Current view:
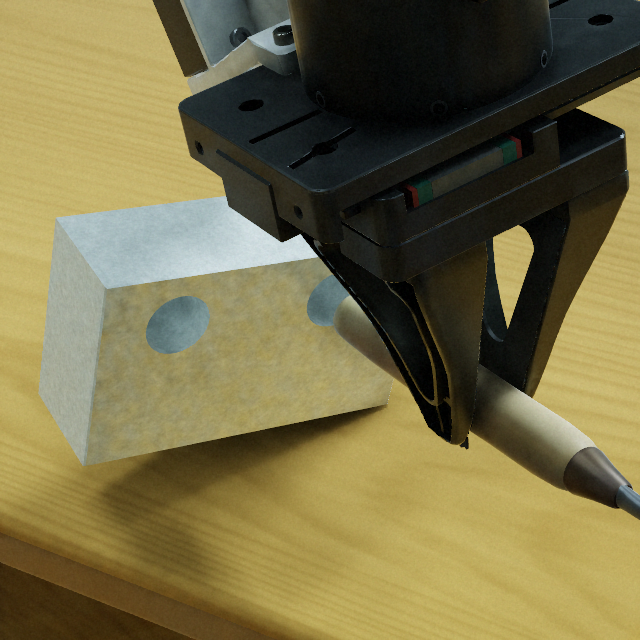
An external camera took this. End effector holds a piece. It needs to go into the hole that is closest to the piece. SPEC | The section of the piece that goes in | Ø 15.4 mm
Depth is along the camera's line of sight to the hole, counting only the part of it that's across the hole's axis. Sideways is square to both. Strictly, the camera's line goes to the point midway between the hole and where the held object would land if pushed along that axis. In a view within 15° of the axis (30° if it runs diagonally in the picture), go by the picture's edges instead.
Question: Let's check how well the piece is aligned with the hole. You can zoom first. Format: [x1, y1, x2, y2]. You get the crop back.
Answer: [270, 240, 400, 370]
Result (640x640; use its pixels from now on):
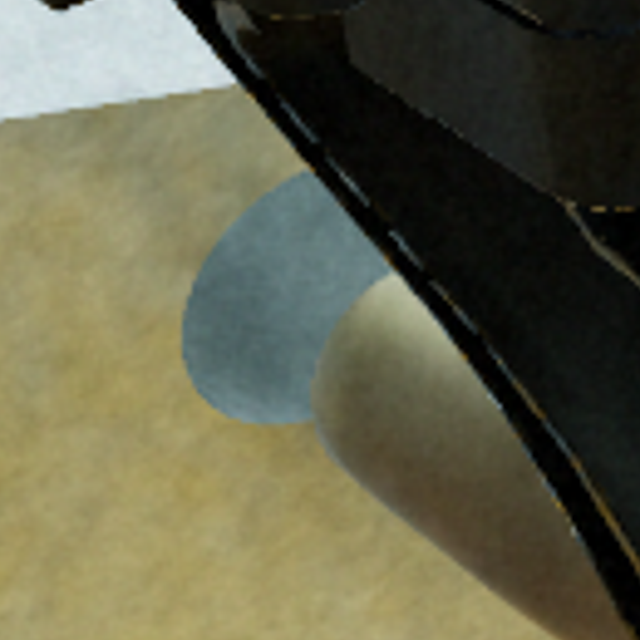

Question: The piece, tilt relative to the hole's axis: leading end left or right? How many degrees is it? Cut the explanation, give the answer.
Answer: left, 10 degrees

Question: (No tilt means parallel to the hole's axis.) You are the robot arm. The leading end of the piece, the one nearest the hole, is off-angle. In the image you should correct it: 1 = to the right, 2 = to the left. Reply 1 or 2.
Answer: 1

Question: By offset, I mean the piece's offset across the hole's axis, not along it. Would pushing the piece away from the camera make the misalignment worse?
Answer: Yes

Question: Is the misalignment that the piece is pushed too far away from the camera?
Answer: Yes

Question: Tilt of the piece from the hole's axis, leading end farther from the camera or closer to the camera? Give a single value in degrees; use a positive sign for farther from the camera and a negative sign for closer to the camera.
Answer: 7

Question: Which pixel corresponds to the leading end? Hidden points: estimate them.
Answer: [390, 360]

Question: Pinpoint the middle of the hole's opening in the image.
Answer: [325, 290]

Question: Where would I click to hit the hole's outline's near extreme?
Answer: [251, 204]

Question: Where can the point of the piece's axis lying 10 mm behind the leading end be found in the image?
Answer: [488, 426]

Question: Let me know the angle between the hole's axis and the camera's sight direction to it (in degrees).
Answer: 47 degrees

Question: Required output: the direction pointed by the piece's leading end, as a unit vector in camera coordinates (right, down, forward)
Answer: [-0.54, -0.38, 0.75]

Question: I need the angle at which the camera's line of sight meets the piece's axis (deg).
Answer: 42 degrees

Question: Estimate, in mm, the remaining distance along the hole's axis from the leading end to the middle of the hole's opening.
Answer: 3.9 mm

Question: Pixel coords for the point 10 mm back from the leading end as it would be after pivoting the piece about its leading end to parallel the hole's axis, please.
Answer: [476, 458]

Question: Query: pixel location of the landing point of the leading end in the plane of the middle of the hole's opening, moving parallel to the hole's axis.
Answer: [357, 323]
